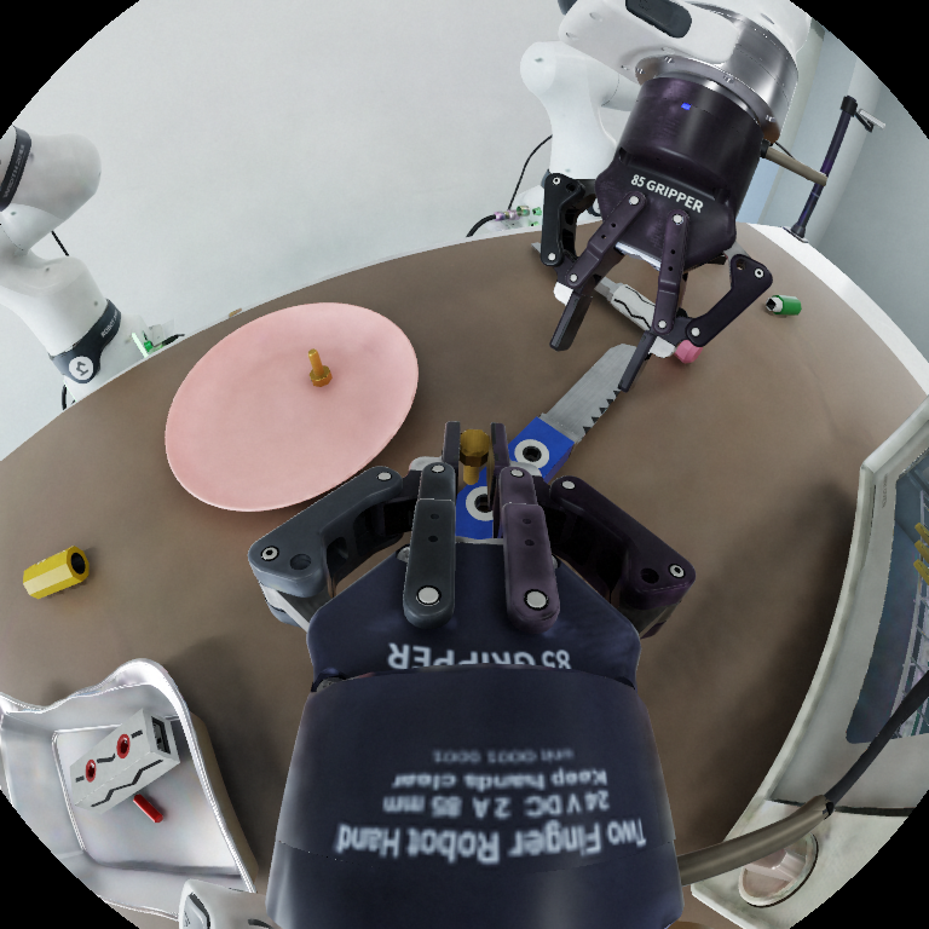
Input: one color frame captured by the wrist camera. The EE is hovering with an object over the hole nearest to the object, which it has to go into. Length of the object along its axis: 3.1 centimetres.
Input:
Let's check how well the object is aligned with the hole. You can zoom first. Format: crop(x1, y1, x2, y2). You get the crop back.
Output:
crop(390, 420, 520, 550)
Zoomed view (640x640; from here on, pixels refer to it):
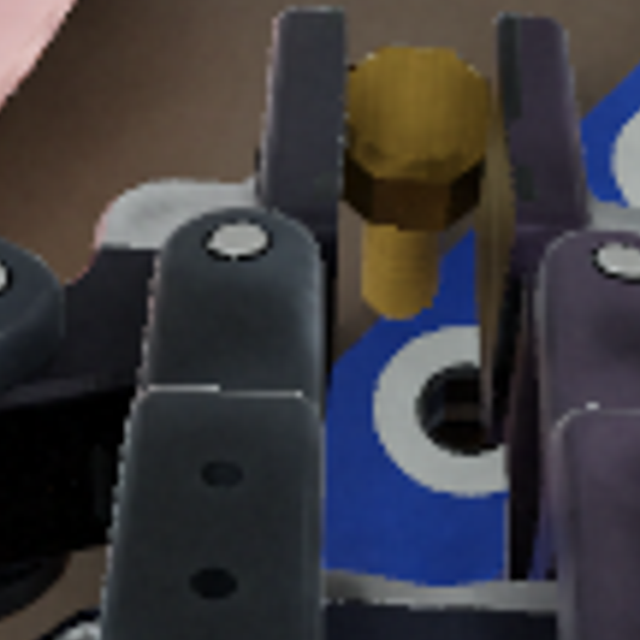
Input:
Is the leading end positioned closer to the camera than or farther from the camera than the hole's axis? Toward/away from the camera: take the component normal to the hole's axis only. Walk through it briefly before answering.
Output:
Leading end at (398, 295), hole at (467, 408)
Gap along the axis ≈ 19.4 mm
Pushed straight in, it lands at (392, 381)
Its miss has a component of 19.3 px farther from the camera
Scale that way ≈ 7.95 px/mm
Offset = 19.3 / 7.95 = 2.4 mm
Answer: farther
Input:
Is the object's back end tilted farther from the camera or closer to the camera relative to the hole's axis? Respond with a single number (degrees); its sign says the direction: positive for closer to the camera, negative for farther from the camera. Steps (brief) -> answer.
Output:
If it were straight, the object would be seen about 30° from end-on
It's seen about 35° from end-on
Its back end leans 35 - 30 = 5° farther from the camera, so its leading end points closer to the camera
Answer: -5
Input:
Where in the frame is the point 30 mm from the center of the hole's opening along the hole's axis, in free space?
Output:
(487, 272)
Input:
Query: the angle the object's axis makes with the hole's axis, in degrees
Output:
5
